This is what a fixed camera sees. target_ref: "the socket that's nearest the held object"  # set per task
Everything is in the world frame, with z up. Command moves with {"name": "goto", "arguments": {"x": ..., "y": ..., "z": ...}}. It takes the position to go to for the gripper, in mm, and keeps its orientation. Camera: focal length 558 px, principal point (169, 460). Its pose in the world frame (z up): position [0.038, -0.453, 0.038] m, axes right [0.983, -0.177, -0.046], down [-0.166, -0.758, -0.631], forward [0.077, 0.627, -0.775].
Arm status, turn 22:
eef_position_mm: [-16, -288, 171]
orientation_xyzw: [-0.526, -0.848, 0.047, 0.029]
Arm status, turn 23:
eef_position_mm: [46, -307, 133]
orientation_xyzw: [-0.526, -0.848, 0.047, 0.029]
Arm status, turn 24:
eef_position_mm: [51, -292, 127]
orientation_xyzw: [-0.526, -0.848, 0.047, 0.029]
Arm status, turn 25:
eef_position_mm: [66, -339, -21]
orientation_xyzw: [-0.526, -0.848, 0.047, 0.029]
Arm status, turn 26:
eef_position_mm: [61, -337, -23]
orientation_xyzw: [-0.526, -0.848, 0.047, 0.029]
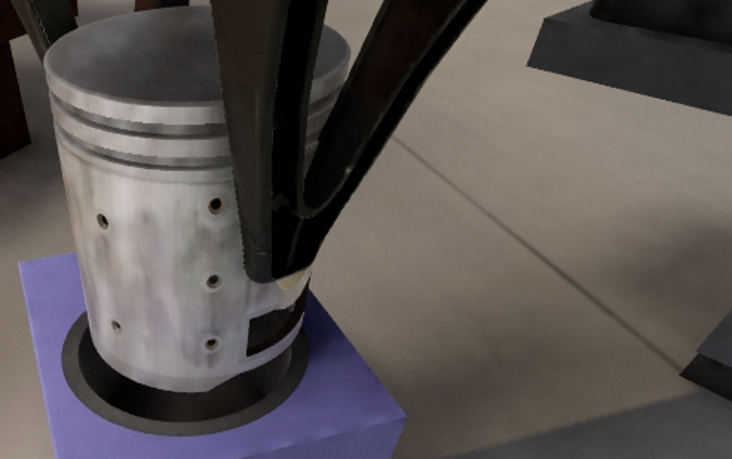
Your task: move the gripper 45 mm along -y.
{"name": "goto", "arguments": {"x": 61, "y": -382, "z": -23}}

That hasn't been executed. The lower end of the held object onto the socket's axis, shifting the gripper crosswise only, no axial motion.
{"name": "goto", "arguments": {"x": 57, "y": -342, "z": -23}}

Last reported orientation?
[-0.526, -0.848, 0.047, 0.029]
